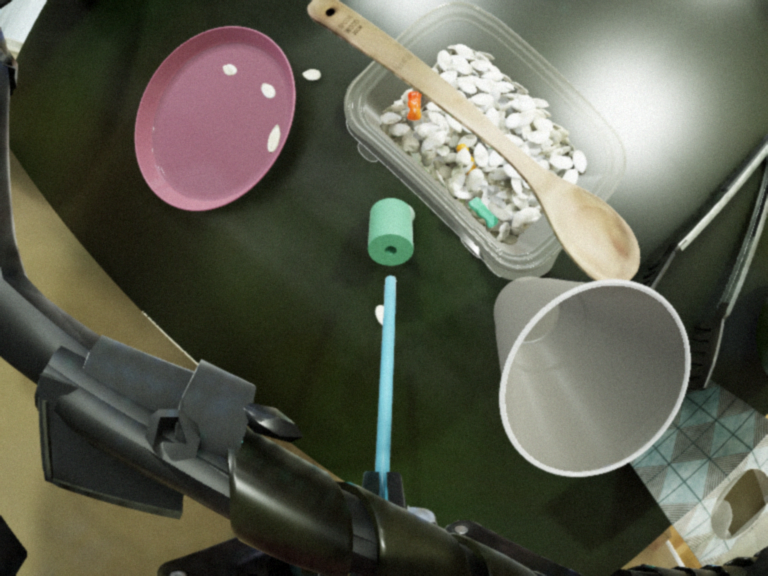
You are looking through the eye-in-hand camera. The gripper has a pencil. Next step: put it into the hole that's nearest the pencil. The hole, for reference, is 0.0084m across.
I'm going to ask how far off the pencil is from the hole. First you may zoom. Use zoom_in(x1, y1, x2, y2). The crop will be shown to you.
zoom_in(320, 220, 450, 350)
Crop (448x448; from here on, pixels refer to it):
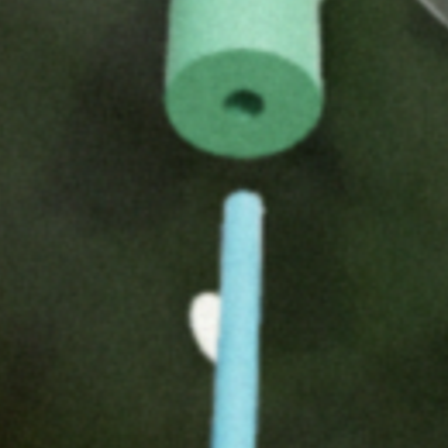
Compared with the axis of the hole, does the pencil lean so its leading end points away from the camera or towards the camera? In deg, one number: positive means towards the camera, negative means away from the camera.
0.7
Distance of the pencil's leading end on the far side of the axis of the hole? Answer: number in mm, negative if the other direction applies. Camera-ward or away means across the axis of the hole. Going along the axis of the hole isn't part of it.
-6.1
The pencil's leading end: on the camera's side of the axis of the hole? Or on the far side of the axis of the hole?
Camera's side
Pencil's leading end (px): (243, 201)
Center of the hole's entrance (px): (243, 105)
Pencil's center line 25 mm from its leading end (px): (238, 315)
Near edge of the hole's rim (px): (243, 89)
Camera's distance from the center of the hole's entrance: 26.7 cm
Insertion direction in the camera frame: [0.02, -0.77, 0.63]
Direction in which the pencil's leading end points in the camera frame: [0.04, -0.78, 0.62]
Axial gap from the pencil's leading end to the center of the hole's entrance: 30.5 mm
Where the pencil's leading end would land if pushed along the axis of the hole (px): (244, 82)
